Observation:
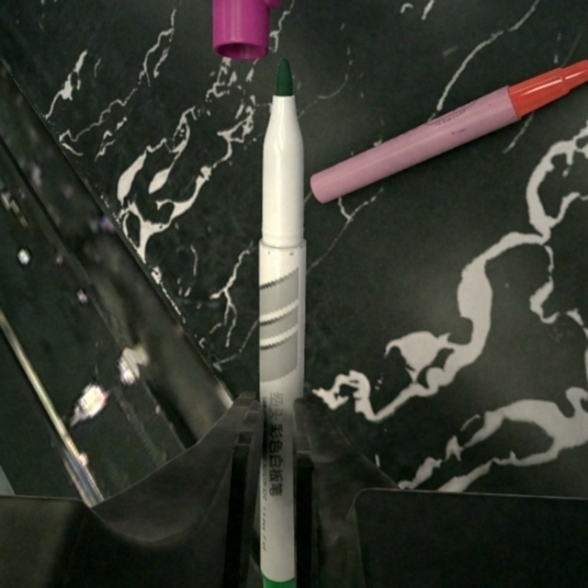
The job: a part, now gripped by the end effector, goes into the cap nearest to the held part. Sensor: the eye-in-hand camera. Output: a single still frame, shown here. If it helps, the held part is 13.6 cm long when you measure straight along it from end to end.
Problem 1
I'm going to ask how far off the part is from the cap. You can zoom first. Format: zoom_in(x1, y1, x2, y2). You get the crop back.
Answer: zoom_in(130, 0, 380, 250)
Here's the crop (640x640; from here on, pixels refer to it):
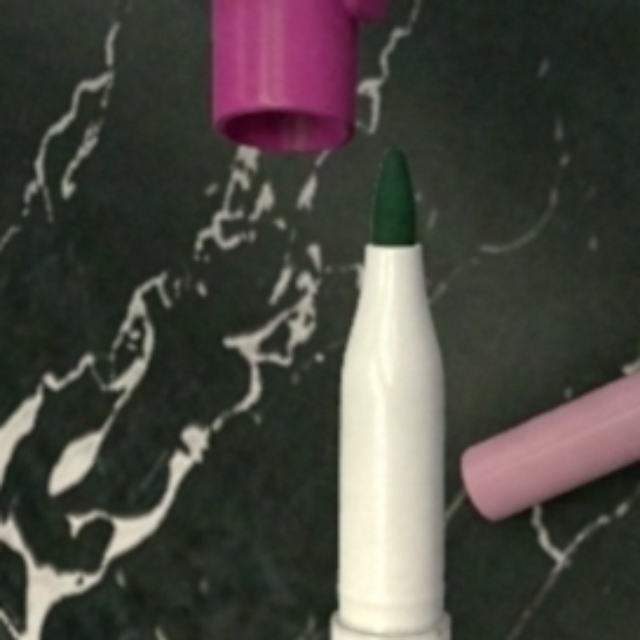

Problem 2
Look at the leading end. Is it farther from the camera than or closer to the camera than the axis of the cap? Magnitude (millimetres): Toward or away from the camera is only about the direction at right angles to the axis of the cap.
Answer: 4.1 mm closer

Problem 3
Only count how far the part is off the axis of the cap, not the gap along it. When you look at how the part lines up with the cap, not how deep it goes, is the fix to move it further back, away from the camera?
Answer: Yes

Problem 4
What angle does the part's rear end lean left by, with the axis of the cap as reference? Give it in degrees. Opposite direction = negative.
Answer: -1

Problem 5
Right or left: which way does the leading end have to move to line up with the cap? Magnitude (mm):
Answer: 8.2 mm left

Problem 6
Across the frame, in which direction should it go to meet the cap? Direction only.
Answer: left

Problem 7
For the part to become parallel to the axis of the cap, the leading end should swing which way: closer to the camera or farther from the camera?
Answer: Farther
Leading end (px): (394, 147)
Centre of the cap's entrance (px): (284, 131)
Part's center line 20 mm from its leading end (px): (392, 421)
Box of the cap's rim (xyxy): [223, 111, 345, 150]
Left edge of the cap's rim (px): (223, 129)
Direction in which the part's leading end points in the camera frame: [0.01, -0.92, -0.39]
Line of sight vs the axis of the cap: 73 deg
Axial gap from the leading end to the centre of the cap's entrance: 2.1 mm
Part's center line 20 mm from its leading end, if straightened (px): (389, 424)
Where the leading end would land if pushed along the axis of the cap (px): (395, 117)
